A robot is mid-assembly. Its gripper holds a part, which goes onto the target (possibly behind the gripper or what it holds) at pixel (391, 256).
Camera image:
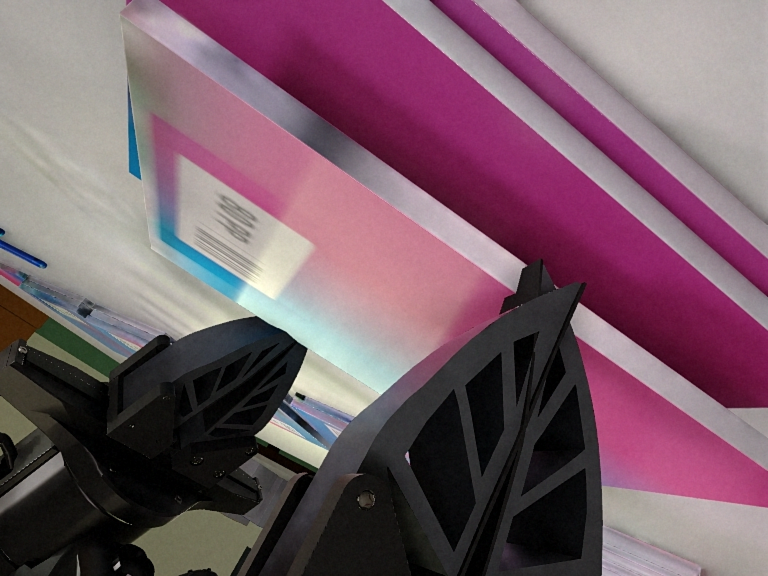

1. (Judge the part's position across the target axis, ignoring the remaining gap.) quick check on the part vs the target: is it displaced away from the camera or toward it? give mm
away from the camera, 14.7 mm
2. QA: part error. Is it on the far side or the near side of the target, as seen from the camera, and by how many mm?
Far side, 14.7 mm
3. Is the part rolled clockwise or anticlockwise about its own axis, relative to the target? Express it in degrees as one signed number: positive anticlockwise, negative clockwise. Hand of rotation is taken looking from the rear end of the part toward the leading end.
4
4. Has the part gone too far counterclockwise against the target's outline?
Yes
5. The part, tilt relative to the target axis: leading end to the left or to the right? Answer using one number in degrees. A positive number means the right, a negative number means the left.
0
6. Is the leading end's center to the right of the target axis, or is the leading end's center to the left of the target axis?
Right
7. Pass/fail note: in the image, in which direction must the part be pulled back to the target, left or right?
Left
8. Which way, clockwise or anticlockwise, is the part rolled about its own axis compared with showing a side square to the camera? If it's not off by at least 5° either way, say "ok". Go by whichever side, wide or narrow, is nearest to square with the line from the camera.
Clockwise
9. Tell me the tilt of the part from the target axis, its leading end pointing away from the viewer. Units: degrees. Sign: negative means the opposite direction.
-1
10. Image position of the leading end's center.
x=406, y=327
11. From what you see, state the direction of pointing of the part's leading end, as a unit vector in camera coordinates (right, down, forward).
[0.47, -0.80, 0.37]
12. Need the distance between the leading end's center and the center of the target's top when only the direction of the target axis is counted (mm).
13.4
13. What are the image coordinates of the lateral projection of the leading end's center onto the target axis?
x=372, y=289
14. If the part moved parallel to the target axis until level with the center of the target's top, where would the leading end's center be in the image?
x=423, y=295
